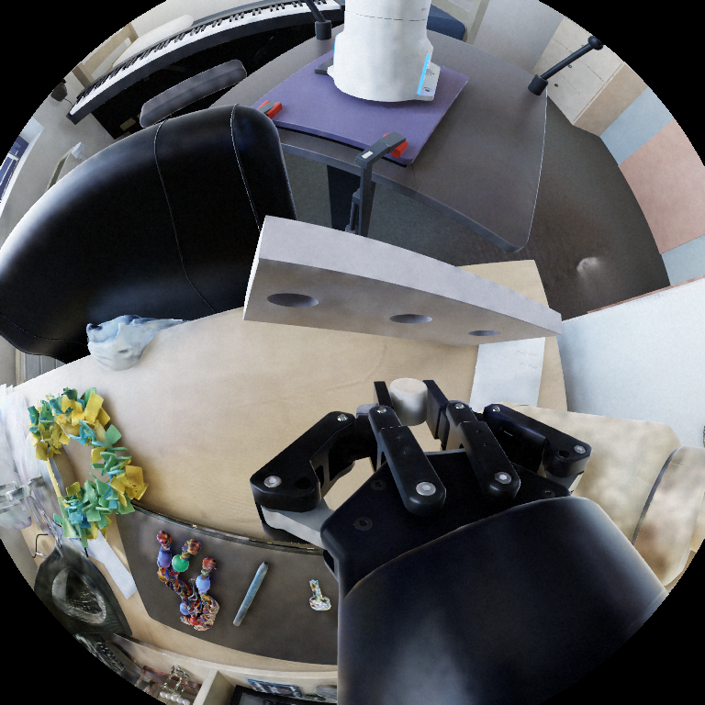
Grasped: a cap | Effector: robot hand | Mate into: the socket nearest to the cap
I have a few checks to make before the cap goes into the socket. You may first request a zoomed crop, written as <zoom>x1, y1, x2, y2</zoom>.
<zoom>320, 300, 510, 490</zoom>
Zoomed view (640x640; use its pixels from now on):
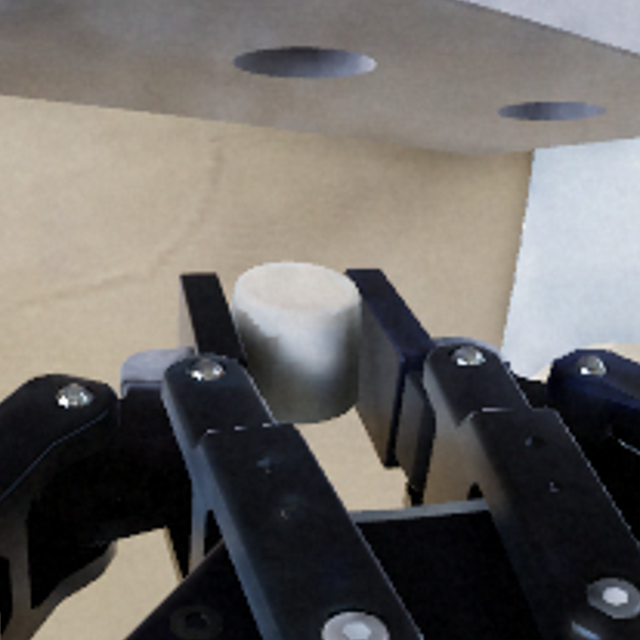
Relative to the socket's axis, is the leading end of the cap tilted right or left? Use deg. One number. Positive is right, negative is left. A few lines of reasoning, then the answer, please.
Leading end at (298, 284)
20 mm back along its center line: (287, 384)
If it were straight, that would be at (292, 399)
The difference has a component of 6.4 px left
At about 5.62 px/mm, that's 6.4 / 5.62 = 1.1 mm
Its tail end leans asin(1.1 / 20) = 3° that way, so its leading end points right
Answer: 3
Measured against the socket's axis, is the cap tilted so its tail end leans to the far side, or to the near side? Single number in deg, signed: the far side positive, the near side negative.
23
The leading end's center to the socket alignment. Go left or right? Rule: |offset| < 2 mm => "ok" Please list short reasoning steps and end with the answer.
Leading end at (298, 284), socket at (304, 64)
Gap along the axis ≈ 38.6 mm
Pushed straight in, it lands at (303, 63)
Its miss has a component of 0.4 px left
Scale that way ≈ 5.64 px/mm
Offset = 0.4 / 5.64 = 0.1 mm
Answer: ok
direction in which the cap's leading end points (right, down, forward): [0.02, -0.95, -0.31]
